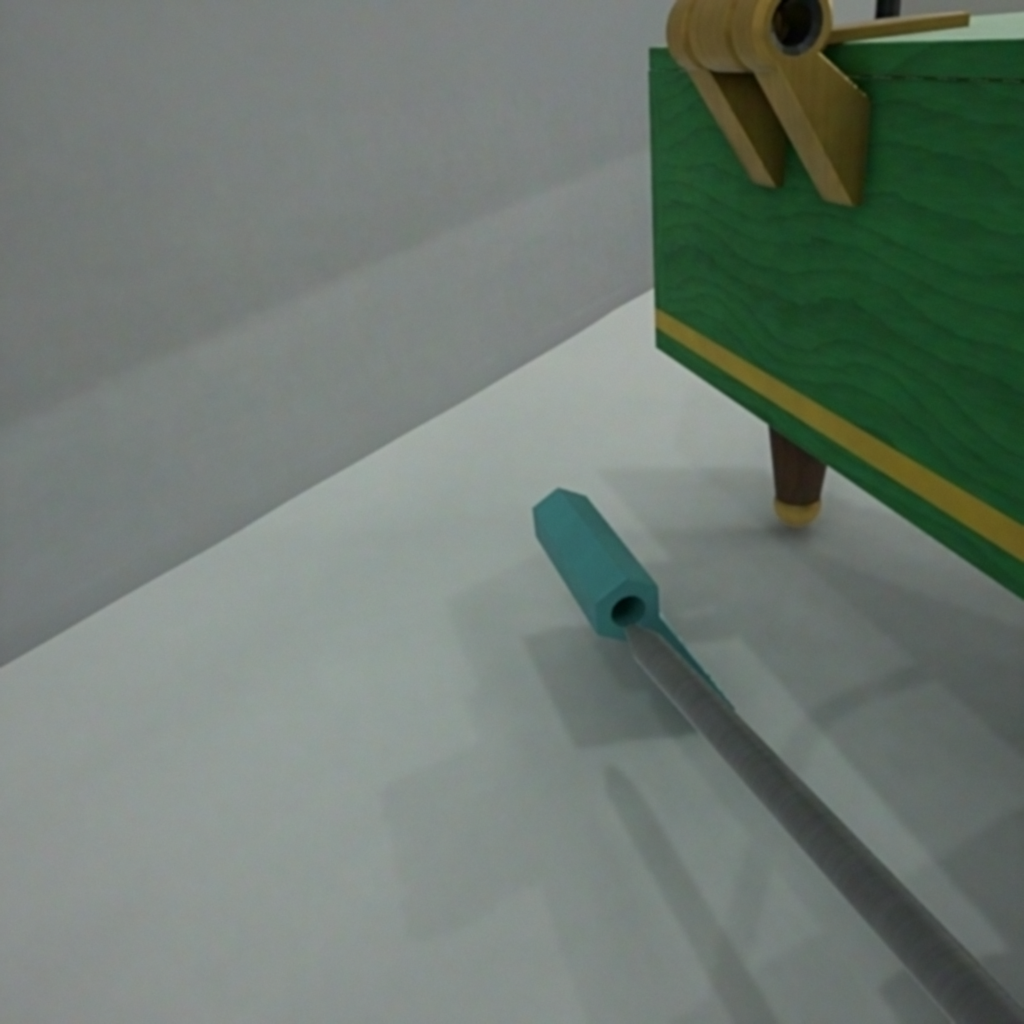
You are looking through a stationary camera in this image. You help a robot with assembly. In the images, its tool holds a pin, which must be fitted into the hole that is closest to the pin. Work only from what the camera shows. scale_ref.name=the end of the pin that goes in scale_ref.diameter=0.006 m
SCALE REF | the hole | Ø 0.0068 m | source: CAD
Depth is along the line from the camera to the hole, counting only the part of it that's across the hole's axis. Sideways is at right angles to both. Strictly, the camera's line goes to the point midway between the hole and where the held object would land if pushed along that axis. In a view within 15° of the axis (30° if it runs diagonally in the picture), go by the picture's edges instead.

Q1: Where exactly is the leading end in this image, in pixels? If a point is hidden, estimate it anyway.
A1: (631, 629)
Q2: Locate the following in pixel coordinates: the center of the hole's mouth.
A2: (628, 611)
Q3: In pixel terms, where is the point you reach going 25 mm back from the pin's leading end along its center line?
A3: (699, 702)
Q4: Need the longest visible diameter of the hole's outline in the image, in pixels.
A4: 37 px
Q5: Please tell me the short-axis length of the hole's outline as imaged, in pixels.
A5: 29 px
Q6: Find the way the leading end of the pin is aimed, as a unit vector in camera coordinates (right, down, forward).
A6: [-0.30, -0.33, 0.90]
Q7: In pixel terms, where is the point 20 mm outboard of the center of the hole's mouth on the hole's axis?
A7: (673, 675)
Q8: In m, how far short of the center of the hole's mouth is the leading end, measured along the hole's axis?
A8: 0.0072 m
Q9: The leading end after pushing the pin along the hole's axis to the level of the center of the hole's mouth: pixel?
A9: (616, 607)
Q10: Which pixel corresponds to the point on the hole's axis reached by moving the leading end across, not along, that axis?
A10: (643, 633)
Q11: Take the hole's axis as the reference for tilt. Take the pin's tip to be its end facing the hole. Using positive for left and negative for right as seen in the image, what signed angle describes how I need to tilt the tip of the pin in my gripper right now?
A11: -5°
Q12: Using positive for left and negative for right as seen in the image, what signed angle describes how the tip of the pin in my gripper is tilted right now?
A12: 5°
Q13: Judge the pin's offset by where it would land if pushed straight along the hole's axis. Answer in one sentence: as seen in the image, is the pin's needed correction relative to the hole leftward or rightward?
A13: Its needed correction is rightward.
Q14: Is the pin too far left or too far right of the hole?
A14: left
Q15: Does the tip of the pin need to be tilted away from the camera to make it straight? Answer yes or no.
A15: no
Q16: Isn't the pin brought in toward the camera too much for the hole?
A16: Yes
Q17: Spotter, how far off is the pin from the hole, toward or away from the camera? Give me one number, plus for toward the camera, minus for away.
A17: +2.3 mm
